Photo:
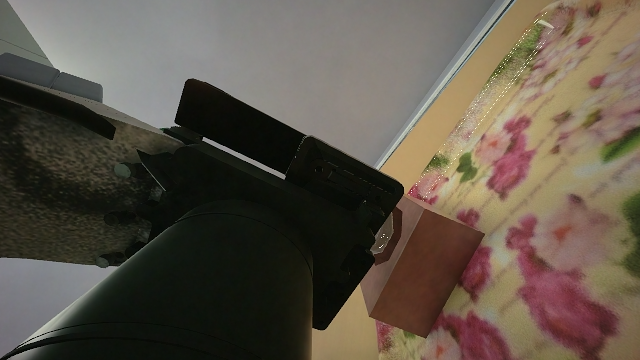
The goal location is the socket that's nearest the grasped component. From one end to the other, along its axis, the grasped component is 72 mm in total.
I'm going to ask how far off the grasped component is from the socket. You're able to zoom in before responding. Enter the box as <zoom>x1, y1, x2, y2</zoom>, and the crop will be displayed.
<zoom>330, 170, 440, 280</zoom>
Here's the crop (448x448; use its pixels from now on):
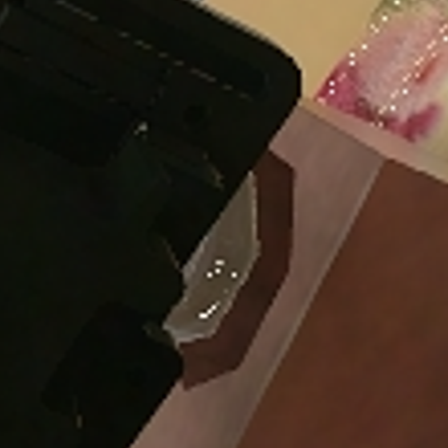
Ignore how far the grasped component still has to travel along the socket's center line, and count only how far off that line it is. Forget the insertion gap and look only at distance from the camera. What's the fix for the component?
Move it toward the camera.
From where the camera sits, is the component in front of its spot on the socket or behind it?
behind
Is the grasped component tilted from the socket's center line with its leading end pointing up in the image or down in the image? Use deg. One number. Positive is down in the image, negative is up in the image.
-1
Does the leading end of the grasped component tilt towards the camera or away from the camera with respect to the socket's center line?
Away
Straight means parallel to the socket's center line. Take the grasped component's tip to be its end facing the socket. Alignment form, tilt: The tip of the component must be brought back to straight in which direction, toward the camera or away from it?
The tip must be brought back 16° toward the camera.
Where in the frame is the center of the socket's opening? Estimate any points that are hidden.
(223, 261)
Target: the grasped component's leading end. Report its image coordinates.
(184, 242)
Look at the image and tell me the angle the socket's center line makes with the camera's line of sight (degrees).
66
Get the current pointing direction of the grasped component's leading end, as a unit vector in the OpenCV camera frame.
[0.87, 0.38, 0.33]
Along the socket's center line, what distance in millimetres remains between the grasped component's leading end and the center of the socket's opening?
6 mm
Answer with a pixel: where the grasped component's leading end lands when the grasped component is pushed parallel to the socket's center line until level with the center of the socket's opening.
(209, 253)
